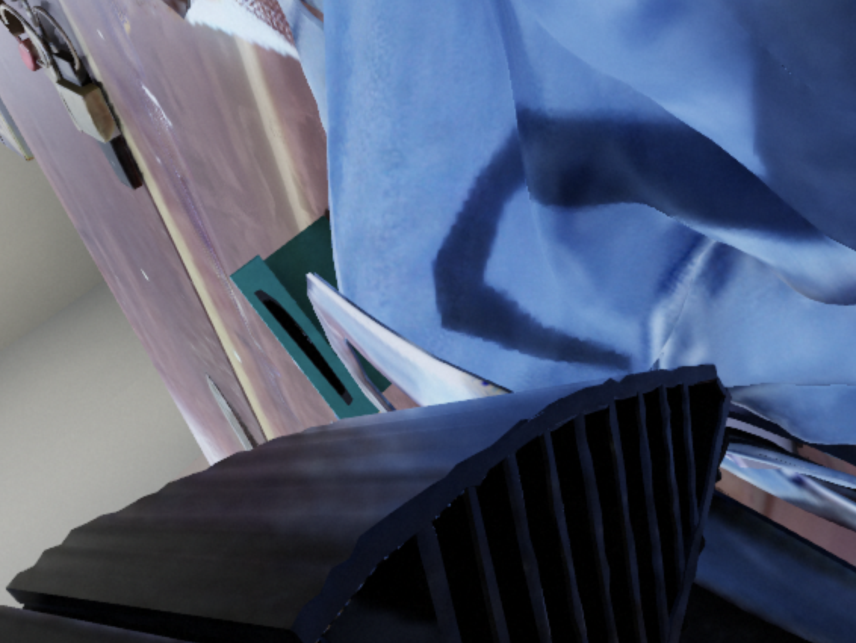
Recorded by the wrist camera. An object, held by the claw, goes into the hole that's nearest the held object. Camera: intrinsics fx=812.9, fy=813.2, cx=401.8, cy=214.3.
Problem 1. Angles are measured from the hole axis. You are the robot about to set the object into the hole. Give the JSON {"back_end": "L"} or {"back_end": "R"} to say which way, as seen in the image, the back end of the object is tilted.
{"back_end": "R"}
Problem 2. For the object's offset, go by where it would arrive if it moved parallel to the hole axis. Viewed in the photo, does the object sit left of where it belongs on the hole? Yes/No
No
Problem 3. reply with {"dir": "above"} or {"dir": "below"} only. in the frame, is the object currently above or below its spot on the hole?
{"dir": "below"}
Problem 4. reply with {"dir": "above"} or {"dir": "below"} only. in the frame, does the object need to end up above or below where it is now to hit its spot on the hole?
{"dir": "above"}
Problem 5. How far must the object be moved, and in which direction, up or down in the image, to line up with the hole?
1.4 mm up
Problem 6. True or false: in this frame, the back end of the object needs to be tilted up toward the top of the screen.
True
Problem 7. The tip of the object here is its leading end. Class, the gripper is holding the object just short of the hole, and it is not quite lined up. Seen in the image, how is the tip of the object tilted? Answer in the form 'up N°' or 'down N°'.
up 9°
